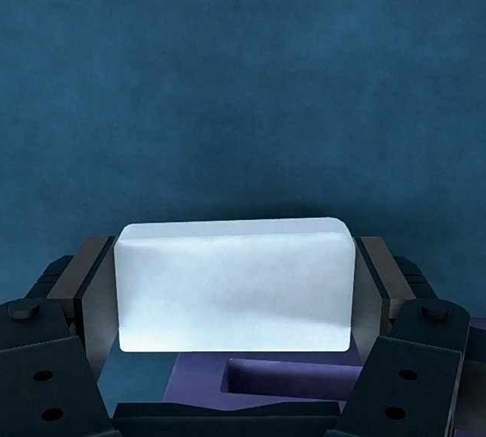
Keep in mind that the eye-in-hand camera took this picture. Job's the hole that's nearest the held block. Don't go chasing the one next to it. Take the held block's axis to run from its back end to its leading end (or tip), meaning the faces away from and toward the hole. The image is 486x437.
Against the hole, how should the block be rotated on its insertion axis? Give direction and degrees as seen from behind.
Clockwise 7°
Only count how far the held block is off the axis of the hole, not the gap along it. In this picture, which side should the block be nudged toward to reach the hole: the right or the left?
It should be nudged toward the right.
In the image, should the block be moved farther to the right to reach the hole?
Yes
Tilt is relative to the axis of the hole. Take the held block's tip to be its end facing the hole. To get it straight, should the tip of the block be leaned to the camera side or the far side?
Lean it 9° to the far side.
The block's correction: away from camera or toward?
Toward the camera.
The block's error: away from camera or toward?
Away from the camera.
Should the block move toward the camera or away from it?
toward
